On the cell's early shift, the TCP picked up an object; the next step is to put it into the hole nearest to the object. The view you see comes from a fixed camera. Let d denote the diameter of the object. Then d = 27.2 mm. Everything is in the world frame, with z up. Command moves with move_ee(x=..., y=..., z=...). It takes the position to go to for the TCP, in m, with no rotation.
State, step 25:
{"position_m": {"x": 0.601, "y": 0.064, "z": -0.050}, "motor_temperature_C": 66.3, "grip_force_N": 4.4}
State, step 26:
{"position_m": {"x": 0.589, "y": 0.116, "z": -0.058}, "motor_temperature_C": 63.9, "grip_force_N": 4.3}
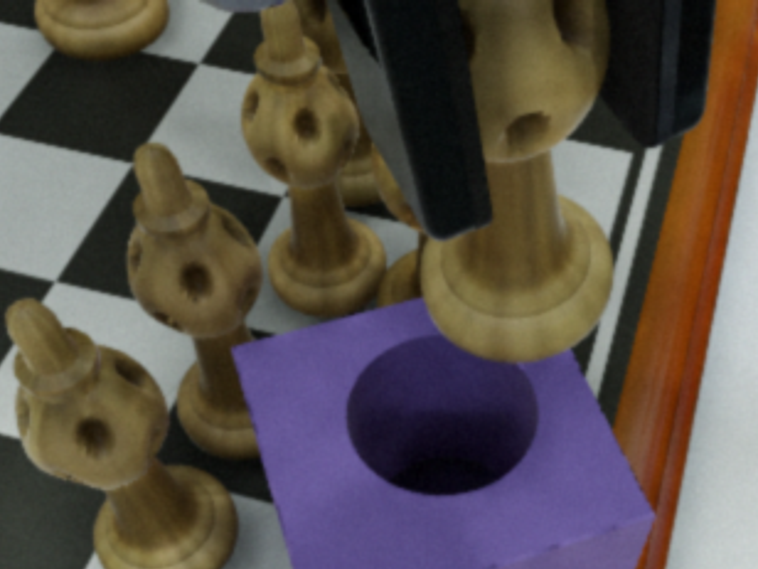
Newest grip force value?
4.3 N
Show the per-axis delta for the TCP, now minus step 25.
{"x": -0.012, "y": 0.052, "z": -0.008}
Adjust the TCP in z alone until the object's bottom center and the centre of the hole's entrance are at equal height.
move_ee(x=0.589, y=0.116, z=-0.077)
